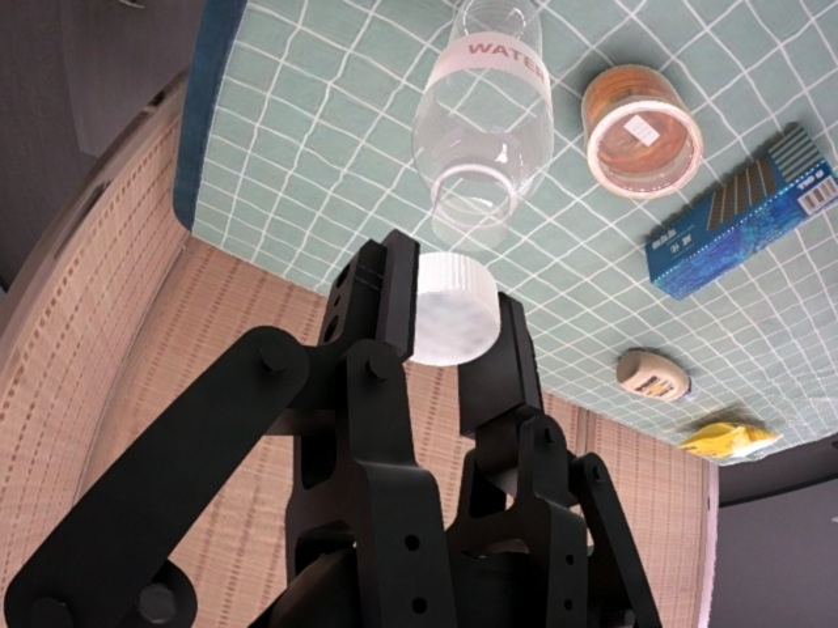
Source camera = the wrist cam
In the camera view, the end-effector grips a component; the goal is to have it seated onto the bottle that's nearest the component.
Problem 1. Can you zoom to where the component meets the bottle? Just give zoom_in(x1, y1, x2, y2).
zoom_in(280, 50, 620, 390)
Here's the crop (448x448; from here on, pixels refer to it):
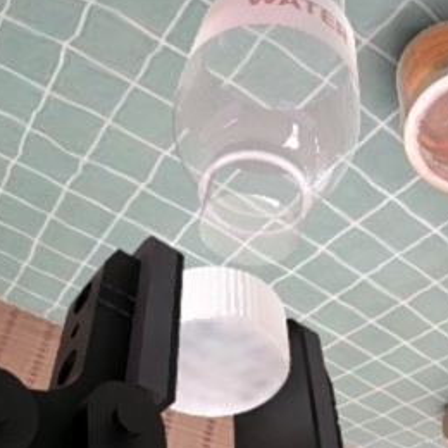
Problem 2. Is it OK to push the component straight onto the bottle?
No. Swing the component's tail end 8° to the left and 11° further from the camera, pivoting on its leading end. Move the component 5 mm to the right and 7 mm further from the camera. Then slide it straight on.
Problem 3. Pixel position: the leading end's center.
(211, 322)
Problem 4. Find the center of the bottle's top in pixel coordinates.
(249, 231)
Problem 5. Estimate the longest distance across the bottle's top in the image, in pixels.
103 px
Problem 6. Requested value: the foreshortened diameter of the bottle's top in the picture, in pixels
71 px
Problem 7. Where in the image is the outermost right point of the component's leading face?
(283, 327)
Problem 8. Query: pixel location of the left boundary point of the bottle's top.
(198, 223)
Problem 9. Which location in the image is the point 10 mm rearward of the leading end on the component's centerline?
(212, 358)
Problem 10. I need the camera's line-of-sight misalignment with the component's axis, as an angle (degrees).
45°
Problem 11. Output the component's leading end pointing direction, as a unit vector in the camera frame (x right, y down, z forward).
[0.03, -0.74, 0.68]
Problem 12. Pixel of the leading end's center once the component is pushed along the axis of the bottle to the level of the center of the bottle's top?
(233, 208)
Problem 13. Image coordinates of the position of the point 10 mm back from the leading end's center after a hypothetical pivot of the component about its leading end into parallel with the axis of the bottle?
(203, 363)
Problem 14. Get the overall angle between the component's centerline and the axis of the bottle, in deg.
13°
